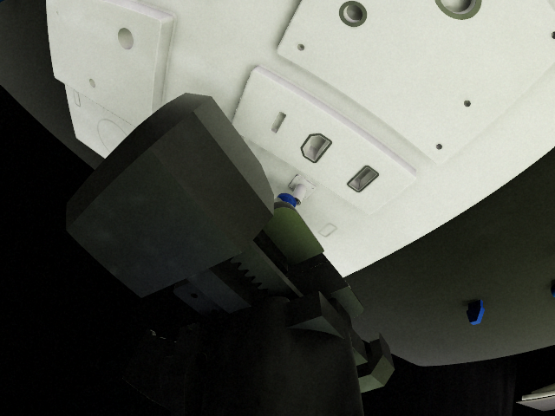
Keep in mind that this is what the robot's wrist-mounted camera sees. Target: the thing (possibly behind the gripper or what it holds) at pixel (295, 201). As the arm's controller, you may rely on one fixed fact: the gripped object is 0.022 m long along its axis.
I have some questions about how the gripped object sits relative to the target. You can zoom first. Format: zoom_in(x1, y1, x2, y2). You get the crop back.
zoom_in(250, 150, 350, 250)
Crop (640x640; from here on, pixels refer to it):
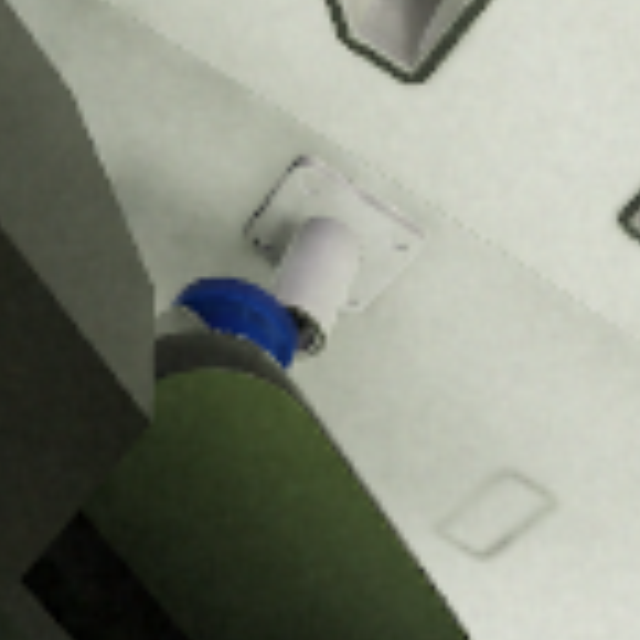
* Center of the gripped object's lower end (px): (236, 324)
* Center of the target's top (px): (288, 333)
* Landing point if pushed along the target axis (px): (254, 288)
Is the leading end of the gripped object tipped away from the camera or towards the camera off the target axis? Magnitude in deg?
4.1 deg away
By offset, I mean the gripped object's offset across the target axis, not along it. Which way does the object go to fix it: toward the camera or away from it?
Away from the camera, 5 mm.
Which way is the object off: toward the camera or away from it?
Toward the camera, 5 mm.
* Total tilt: 4.3 deg
